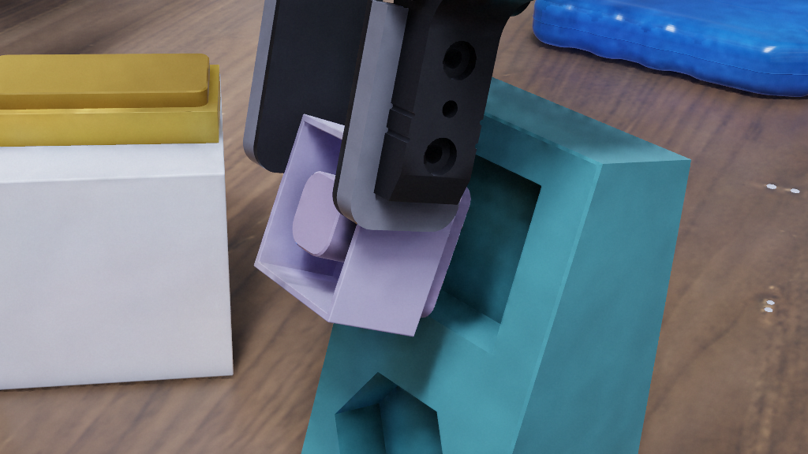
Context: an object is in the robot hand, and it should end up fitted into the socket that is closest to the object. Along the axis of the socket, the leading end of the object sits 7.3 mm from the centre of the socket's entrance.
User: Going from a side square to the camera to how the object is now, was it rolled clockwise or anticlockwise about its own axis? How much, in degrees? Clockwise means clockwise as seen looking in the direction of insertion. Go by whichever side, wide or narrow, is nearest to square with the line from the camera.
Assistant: 10° clockwise
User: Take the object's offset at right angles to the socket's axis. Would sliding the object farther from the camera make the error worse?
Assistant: Yes
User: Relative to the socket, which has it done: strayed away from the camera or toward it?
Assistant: away
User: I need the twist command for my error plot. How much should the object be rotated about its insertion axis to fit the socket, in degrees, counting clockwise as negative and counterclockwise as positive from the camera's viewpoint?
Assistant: -5°
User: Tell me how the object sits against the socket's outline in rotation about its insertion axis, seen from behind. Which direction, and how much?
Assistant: Counterclockwise, 5 degrees
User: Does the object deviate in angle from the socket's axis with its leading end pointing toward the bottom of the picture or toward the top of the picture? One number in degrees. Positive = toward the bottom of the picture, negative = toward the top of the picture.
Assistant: 16
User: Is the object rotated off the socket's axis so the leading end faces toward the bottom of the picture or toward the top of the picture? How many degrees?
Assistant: 16° down
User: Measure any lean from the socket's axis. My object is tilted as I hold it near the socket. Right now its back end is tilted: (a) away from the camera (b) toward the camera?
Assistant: a
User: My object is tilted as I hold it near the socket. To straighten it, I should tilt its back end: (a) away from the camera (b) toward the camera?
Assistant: b
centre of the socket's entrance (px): (449, 236)
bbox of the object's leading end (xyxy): [361, 156, 476, 323]
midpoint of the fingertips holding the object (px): (347, 159)
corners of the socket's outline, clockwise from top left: (409, 122), (541, 185), (491, 354), (369, 279)
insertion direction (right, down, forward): [0.68, -0.07, 0.73]
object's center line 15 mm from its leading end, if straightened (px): (362, 242)
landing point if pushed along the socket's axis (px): (440, 233)
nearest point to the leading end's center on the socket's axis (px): (425, 238)
